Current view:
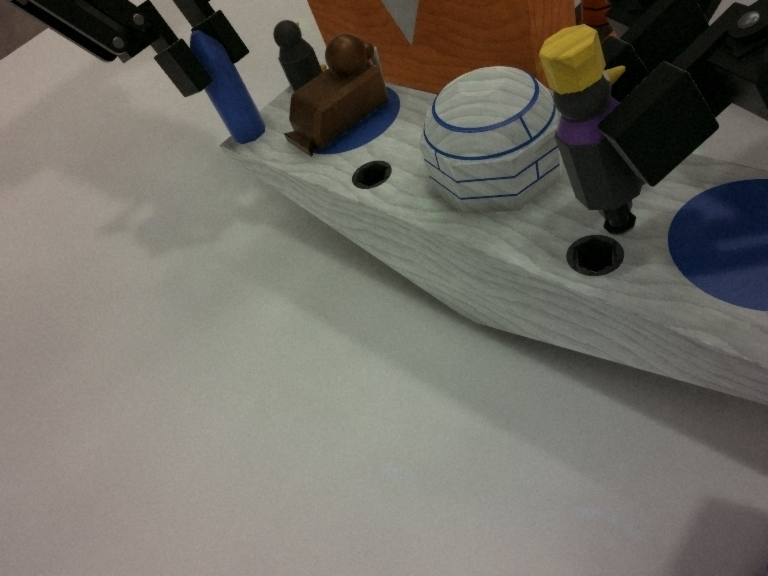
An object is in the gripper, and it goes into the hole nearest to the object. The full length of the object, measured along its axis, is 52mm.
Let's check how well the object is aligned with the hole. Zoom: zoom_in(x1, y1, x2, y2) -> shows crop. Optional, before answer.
zoom_in(560, 160, 740, 340)
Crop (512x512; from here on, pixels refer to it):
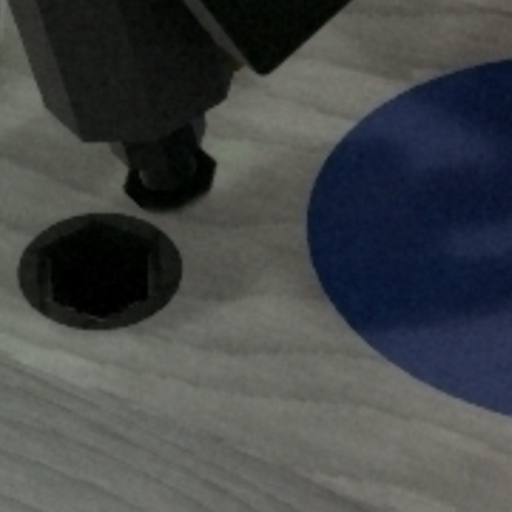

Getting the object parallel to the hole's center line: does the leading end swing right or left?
left

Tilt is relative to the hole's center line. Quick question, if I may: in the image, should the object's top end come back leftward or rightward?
It should come back 11° rightward.

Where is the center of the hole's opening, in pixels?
(98, 270)

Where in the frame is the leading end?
(175, 194)

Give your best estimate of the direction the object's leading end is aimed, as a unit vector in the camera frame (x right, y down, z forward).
[0.46, 0.61, 0.65]

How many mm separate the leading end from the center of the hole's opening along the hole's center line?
9 mm

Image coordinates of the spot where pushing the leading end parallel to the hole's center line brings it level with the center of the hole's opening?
(173, 263)

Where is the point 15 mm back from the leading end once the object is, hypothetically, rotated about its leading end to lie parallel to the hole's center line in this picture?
(178, 63)
